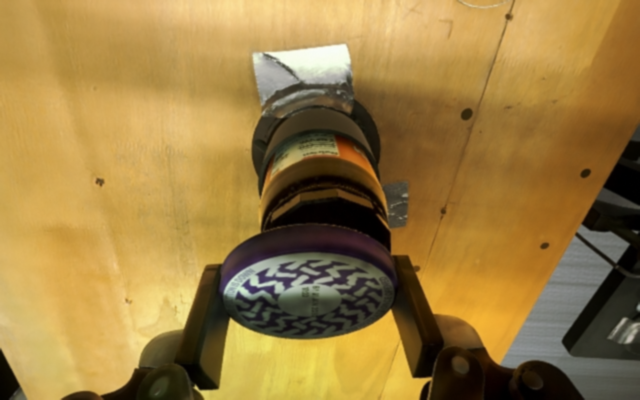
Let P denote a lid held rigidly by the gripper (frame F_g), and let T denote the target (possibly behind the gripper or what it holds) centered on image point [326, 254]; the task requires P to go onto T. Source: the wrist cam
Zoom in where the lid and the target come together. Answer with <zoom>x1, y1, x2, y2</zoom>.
<zoom>160, 100, 460, 400</zoom>
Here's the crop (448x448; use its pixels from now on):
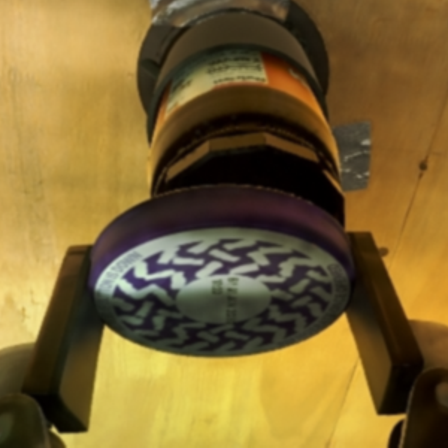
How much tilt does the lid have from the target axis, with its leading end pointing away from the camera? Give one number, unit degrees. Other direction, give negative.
-16
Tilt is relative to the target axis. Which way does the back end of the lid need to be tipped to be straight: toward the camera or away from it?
The back end needs to be tipped toward the camera.
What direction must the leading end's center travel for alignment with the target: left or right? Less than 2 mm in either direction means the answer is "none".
Right
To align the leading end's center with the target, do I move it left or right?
Right
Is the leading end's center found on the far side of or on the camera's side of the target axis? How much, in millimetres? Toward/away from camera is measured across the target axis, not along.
4.7 mm to the camera's side
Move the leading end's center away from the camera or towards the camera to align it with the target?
Away
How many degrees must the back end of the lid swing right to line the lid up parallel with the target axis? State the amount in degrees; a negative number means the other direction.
1
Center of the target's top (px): (249, 231)
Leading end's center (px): (223, 269)
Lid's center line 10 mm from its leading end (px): (223, 305)
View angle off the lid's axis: 58 degrees
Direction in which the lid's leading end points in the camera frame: [-0.04, -0.69, 0.72]
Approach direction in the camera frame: [-0.05, -0.46, 0.88]
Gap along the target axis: 21.5 mm
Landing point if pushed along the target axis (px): (221, 220)
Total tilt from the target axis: 16 degrees
